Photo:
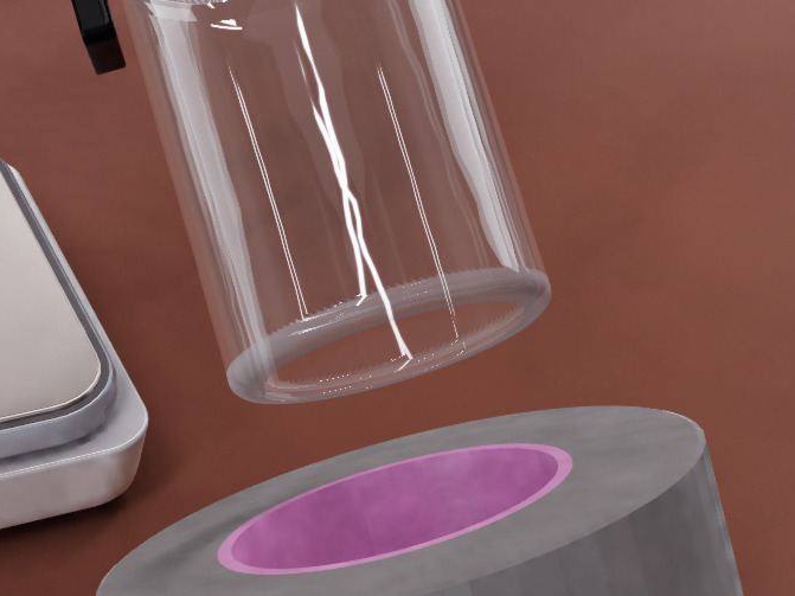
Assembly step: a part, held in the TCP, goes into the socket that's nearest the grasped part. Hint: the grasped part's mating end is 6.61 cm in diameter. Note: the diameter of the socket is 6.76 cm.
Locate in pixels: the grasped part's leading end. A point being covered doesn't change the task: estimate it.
[393, 352]
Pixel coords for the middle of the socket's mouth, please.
[392, 505]
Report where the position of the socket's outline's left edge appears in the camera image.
[230, 549]
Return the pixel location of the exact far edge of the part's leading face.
[401, 383]
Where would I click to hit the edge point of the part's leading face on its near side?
[384, 315]
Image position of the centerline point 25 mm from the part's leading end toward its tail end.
[358, 235]
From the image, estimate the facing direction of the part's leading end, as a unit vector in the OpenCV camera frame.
[0.27, 0.95, -0.18]
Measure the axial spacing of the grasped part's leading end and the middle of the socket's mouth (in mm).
30 mm
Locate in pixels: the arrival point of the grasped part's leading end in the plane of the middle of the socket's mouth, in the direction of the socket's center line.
[432, 492]
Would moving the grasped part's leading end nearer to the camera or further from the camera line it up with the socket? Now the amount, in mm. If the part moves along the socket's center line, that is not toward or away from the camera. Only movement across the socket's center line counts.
Nearer, 1 mm
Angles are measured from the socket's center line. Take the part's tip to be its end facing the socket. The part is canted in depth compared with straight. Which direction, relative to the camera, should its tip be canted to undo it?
Away from the camera
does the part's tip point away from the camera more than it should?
no
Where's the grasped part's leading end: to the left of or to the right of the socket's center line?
Right
